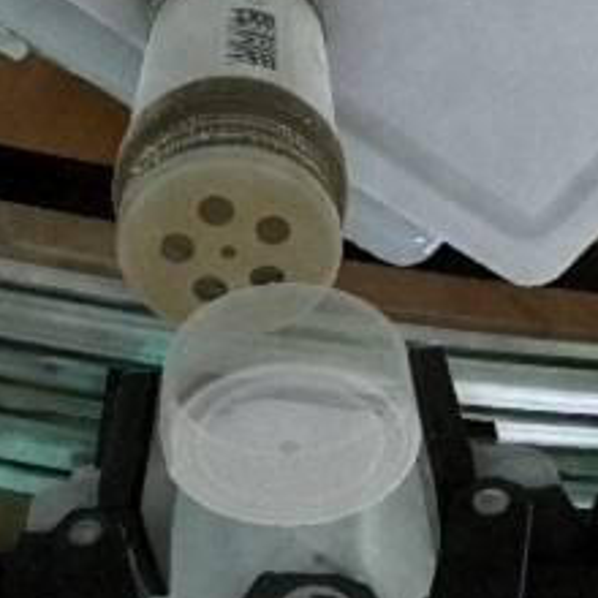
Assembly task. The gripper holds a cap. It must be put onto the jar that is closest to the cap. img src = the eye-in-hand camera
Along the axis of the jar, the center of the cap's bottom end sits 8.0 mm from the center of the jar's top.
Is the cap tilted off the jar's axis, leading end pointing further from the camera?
no
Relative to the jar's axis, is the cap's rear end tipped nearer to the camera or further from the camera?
further
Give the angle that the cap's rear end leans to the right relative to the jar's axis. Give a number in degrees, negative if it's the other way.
-1
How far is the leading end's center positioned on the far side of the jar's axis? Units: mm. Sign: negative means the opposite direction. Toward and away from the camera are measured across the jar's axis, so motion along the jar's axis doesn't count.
21.7
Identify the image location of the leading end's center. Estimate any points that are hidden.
(286, 375)
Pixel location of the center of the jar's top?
(228, 253)
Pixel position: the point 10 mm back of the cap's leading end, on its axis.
(288, 415)
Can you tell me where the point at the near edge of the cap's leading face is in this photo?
(286, 282)
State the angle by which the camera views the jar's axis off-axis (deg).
36
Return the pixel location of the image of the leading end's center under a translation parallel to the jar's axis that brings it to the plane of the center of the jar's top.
(285, 346)
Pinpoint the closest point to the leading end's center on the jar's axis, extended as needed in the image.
(228, 280)
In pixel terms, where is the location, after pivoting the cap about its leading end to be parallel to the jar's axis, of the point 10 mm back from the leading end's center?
(289, 414)
